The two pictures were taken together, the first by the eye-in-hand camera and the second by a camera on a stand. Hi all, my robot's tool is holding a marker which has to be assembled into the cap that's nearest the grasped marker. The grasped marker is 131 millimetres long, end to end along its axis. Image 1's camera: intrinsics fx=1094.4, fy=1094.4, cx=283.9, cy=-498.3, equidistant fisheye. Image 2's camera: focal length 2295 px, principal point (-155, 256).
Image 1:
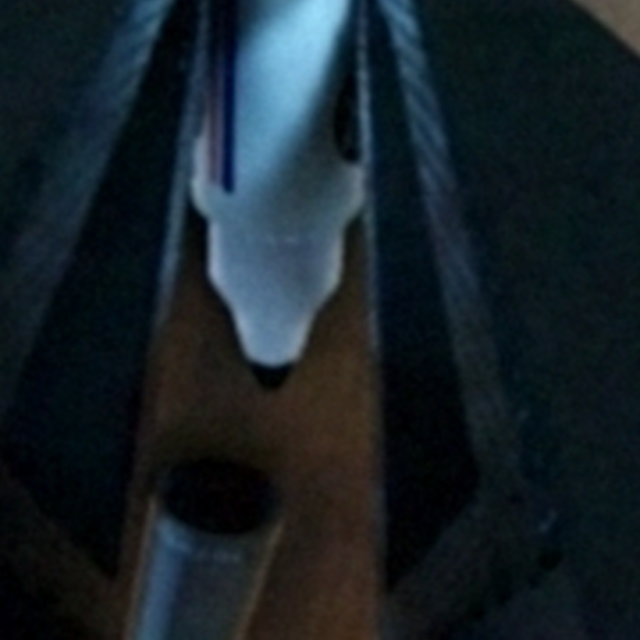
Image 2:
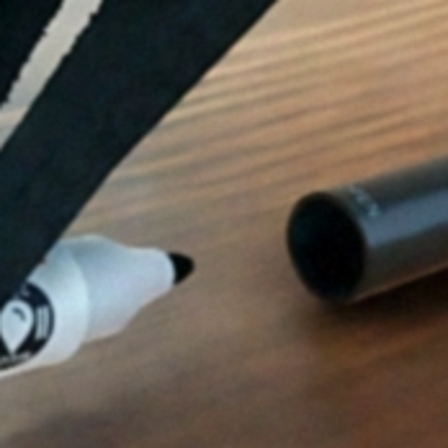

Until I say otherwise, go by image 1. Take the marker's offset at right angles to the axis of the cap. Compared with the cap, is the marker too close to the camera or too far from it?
Too close

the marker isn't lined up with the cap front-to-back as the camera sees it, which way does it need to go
back, away from the camera

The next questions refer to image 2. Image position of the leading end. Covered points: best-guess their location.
(190, 264)

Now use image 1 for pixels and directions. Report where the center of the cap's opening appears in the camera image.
(220, 496)

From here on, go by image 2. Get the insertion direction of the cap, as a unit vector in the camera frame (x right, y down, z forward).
[0.83, -0.24, 0.51]

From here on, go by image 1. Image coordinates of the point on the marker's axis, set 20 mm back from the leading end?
(275, 253)

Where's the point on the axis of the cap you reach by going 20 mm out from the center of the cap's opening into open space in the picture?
(248, 380)

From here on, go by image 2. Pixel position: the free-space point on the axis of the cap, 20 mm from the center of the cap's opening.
(215, 285)

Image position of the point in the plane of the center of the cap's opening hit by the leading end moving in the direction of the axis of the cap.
(312, 225)

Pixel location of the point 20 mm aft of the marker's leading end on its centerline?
(83, 288)

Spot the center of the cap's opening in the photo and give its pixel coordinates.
(327, 248)

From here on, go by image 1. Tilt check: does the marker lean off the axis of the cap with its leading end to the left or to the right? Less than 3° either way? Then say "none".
right

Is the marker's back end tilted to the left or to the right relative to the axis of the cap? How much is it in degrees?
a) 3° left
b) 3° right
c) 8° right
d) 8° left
d

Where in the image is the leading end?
(270, 388)

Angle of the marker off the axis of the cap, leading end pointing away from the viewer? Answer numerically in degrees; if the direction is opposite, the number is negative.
7

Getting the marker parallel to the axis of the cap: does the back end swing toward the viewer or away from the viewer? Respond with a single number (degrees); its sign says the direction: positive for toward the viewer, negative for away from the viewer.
-7

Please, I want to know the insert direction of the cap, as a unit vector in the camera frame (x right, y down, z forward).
[-0.18, 0.98, -0.12]

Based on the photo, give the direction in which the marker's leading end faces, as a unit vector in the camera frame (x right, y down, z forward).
[-0.03, 1.00, -0.03]

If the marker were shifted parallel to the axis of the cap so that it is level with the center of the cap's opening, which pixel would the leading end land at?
(237, 515)

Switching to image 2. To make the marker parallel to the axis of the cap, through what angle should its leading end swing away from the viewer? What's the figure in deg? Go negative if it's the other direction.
-10

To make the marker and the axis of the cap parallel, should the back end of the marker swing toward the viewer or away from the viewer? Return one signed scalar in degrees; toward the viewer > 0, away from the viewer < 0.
-10
